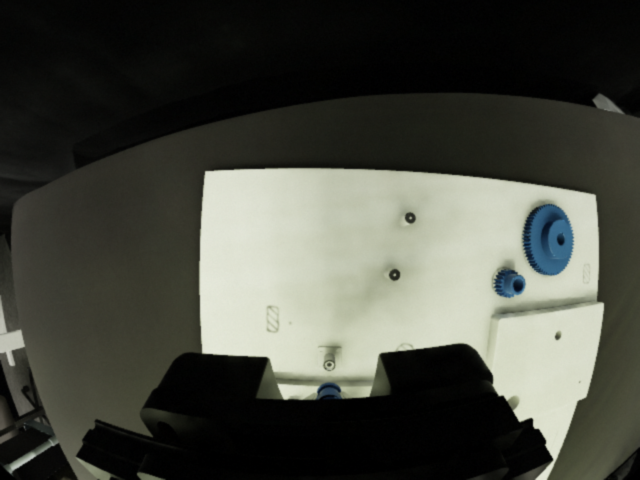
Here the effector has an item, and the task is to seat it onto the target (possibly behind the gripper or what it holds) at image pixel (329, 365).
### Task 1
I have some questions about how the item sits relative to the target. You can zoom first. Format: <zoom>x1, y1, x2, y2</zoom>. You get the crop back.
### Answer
<zoom>280, 330, 380, 430</zoom>
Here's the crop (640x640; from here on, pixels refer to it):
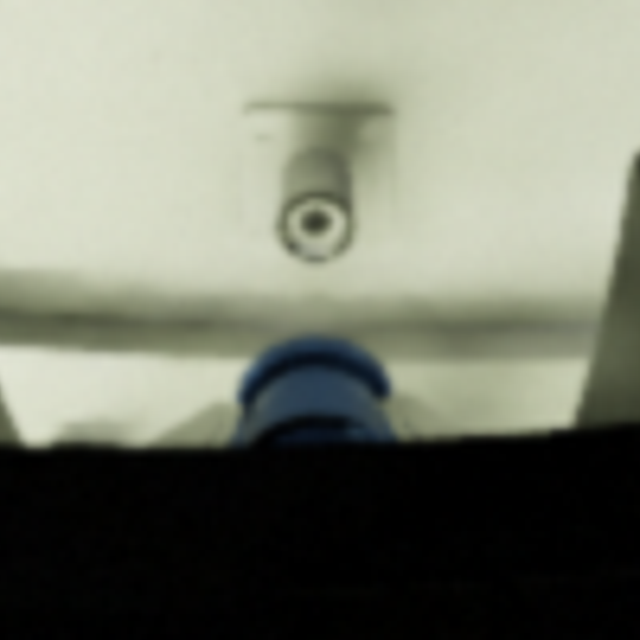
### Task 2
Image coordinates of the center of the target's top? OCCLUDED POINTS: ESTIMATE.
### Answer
[316, 229]
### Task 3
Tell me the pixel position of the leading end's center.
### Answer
[314, 400]
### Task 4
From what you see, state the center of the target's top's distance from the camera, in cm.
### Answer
20.2 cm
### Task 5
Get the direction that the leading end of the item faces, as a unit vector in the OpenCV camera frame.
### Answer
[0.01, 0.04, 1.00]
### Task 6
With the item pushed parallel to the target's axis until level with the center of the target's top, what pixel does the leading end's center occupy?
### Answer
[314, 269]
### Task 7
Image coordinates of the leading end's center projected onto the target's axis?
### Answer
[316, 355]
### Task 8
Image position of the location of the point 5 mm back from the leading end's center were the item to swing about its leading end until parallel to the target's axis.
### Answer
[314, 425]
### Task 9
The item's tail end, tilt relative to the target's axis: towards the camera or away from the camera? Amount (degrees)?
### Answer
away, 1°
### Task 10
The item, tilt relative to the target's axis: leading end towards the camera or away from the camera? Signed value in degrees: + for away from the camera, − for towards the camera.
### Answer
-1
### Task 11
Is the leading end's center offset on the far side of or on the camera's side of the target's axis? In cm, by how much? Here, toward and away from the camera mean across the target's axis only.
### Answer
far side, 0.5 cm
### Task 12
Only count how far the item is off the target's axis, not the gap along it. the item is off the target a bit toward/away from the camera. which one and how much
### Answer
away, 5 mm
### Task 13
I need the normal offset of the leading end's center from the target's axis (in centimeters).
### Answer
0.5 cm
